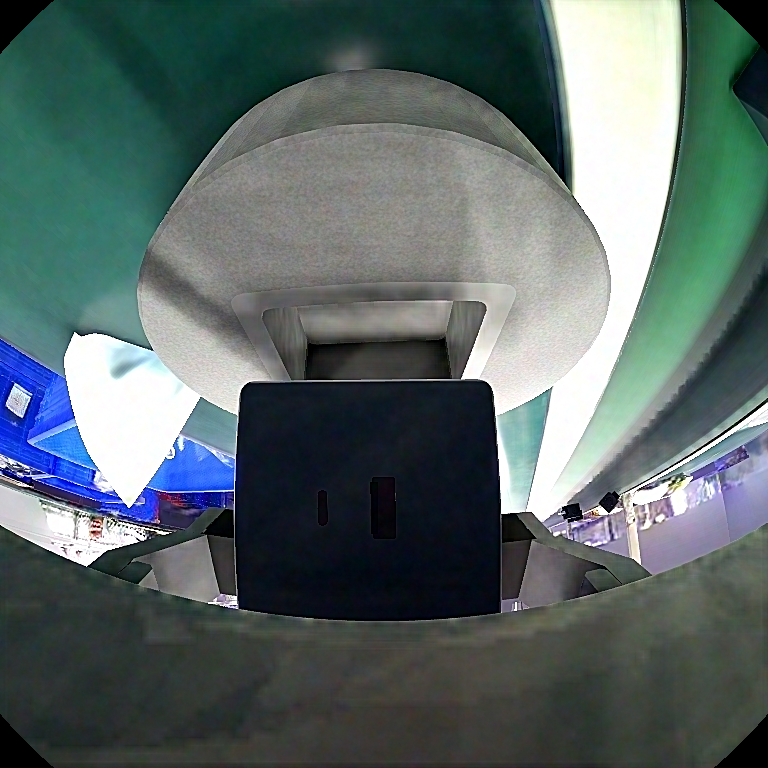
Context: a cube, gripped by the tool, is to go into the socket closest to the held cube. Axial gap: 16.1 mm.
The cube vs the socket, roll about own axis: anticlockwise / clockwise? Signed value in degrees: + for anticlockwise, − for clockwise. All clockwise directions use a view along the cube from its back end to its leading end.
-2
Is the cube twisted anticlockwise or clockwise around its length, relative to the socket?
clockwise
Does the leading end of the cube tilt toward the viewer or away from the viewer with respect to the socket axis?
toward
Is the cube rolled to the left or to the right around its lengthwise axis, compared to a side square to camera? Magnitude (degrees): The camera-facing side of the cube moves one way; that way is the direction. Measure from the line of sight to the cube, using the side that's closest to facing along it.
1 degree left
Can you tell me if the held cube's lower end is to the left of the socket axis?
yes
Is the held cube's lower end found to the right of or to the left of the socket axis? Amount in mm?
2.9 mm left
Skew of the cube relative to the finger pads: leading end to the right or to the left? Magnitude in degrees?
1 degree left
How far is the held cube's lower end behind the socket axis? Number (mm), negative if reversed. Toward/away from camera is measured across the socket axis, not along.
-4.4
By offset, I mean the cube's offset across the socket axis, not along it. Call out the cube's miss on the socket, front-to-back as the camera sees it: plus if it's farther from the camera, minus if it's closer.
-4.4 mm
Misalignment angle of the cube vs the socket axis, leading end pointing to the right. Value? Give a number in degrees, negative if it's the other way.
1
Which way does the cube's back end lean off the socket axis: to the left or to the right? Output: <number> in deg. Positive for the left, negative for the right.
1
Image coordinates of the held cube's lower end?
x=367, y=404
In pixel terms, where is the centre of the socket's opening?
x=376, y=363
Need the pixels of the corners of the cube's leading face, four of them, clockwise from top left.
x=243, y=375, x=488, y=373, x=443, y=420, x=295, y=421
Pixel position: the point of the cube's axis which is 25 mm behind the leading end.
x=368, y=491
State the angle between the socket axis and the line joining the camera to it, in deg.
59
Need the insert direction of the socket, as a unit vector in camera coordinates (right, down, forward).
[-0.04, -0.89, 0.46]
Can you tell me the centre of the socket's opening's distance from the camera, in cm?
11.2 cm
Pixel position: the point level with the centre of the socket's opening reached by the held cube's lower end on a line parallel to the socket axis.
x=366, y=356
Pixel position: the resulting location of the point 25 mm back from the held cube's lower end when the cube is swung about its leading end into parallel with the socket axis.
x=369, y=490
